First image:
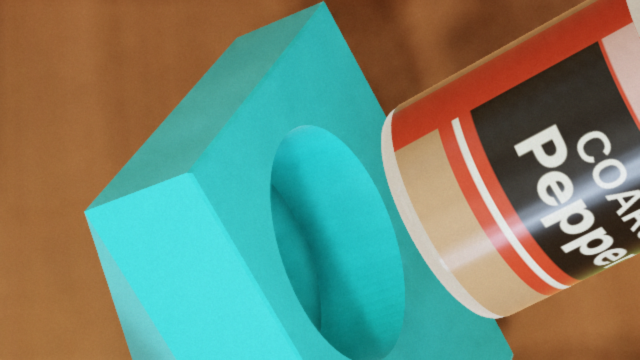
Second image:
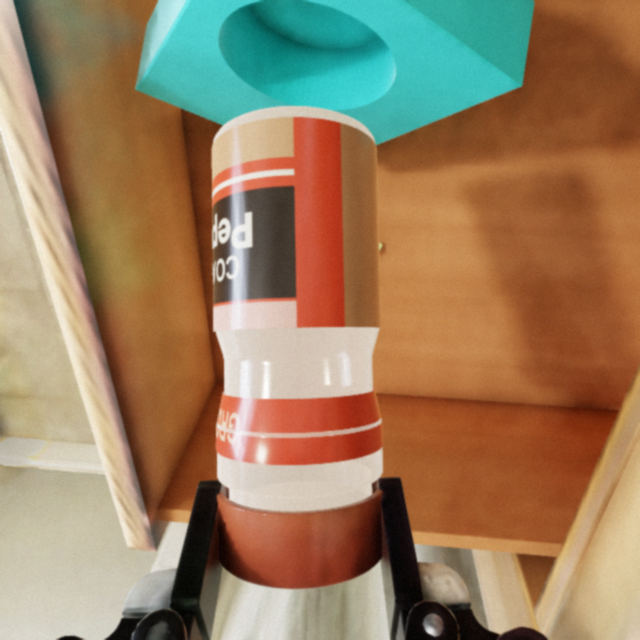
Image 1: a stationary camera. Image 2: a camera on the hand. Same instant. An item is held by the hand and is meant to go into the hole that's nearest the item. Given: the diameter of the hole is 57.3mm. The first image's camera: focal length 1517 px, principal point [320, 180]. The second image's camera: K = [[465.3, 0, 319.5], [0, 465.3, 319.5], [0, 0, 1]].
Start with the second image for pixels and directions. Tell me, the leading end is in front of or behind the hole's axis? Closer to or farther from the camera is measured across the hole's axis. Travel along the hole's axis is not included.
Behind

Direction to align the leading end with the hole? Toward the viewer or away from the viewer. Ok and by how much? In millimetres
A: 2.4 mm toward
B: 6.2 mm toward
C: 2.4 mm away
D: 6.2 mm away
A

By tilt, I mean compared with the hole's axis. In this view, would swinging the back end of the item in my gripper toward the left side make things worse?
No

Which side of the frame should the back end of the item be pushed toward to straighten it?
Left

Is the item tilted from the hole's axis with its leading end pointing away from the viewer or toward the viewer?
Away
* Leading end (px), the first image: [439, 217]
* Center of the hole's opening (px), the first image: [341, 242]
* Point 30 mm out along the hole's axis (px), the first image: [454, 205]
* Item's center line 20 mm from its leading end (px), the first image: [515, 177]
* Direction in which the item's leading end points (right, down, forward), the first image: [-0.81, 0.45, 0.37]
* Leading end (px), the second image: [294, 141]
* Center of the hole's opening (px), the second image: [307, 64]
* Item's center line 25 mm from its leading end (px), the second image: [296, 217]
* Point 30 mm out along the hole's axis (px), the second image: [292, 154]
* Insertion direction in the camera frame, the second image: [0.16, -0.99, 0.04]
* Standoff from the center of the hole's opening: 24.8 mm
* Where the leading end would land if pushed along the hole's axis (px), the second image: [306, 68]
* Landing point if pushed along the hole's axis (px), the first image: [347, 247]

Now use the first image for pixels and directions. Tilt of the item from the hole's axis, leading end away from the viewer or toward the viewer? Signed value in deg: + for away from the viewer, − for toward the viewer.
-5

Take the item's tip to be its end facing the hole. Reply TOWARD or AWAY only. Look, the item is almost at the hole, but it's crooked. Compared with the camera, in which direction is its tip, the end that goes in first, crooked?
TOWARD
